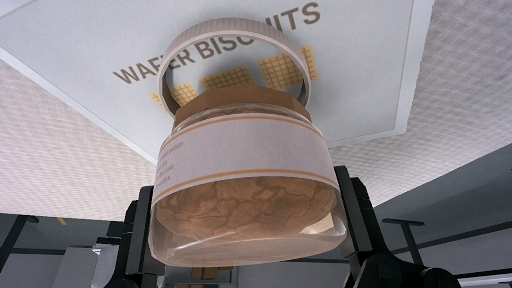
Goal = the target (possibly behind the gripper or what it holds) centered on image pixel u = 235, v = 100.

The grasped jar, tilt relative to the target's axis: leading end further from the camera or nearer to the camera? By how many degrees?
nearer, 2.4 degrees
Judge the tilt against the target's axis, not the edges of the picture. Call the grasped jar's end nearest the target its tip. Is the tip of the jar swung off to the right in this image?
No.
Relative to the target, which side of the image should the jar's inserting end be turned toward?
Right
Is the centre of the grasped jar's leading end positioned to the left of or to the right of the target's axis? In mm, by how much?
right, 4 mm
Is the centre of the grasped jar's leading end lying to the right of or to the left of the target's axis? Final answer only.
right
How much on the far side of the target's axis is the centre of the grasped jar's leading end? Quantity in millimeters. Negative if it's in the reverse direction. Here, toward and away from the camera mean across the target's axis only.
11
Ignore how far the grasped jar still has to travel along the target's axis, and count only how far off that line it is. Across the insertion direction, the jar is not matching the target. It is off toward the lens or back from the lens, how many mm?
Back from the lens, 11 mm.
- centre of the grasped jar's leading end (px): [242, 133]
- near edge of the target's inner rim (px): [235, 35]
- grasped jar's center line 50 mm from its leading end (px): [248, 224]
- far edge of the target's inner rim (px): [235, 140]
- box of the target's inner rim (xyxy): [161, 37, 305, 140]
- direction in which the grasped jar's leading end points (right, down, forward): [-0.09, -0.85, 0.52]
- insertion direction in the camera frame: [-0.03, -0.83, 0.56]
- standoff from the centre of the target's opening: 14 mm
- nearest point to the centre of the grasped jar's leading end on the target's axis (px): [234, 120]
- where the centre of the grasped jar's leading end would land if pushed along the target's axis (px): [242, 114]
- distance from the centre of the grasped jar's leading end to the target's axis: 12 mm
